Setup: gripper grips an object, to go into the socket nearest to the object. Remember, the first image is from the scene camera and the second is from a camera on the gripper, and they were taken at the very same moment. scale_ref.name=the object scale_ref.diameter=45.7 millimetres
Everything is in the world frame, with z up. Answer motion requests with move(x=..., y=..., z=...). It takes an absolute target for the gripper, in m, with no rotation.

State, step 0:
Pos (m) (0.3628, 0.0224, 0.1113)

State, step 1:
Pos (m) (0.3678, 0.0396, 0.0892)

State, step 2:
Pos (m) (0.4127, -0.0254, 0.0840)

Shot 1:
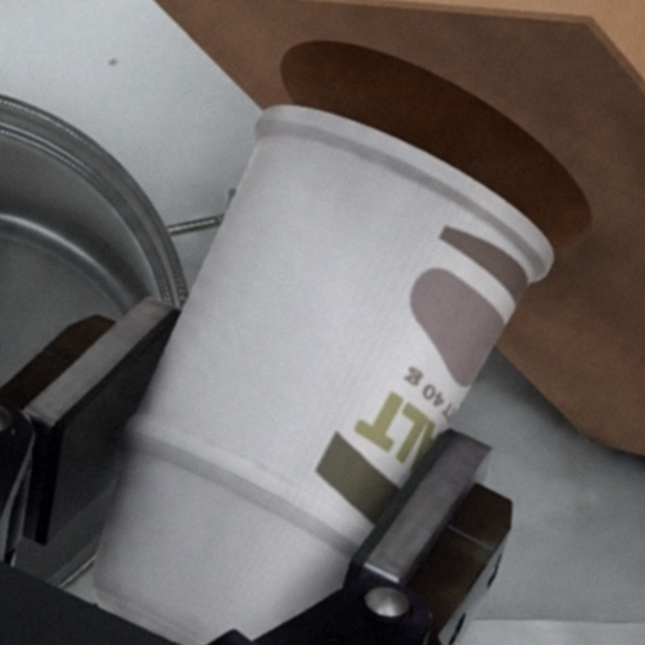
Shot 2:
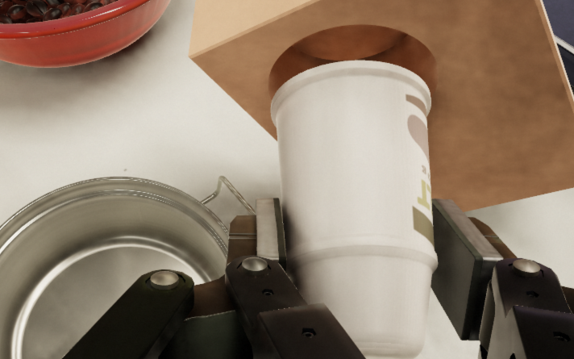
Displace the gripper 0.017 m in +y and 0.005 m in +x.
move(x=0.4177, y=-0.0084, z=0.0840)
